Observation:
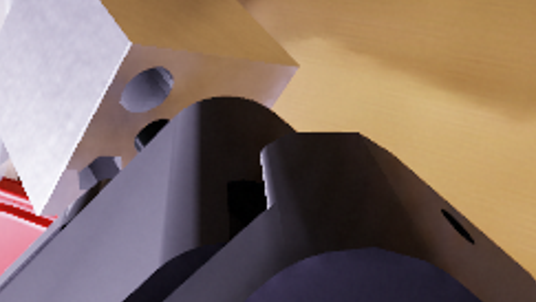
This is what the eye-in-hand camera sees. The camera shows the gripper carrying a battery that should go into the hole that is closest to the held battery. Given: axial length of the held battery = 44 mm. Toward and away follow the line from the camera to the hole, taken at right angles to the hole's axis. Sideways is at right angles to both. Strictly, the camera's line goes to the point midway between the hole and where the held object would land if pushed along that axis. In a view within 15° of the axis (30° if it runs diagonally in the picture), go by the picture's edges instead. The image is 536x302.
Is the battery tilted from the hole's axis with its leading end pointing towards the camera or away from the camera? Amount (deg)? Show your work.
If it were straight, the battery would be seen about 53° from end-on
It's seen about 60° from end-on
Its tail end leans 60 - 53 = 7° away from the camera, so its leading end points towards the camera
So: towards, 7 degrees
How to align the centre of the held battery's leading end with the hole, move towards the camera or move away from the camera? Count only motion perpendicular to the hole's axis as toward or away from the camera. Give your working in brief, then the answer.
Leading end at (150, 129), hole at (147, 90)
Gap along the axis ≈ 4.3 mm
Pushed straight in, it lands at (141, 116)
Its miss has a component of 17.9 px away from the camera
Scale that way ≈ 2.76 px/mm
Offset = 17.9 / 2.76 = 6.5 mm
So: towards
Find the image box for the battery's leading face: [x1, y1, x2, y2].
[130, 113, 169, 144]
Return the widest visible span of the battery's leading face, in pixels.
44 px
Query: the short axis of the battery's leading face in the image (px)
22 px
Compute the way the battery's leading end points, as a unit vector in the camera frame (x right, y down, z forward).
[-0.47, -0.65, 0.60]
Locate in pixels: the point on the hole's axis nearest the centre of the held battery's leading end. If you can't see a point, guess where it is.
(156, 103)
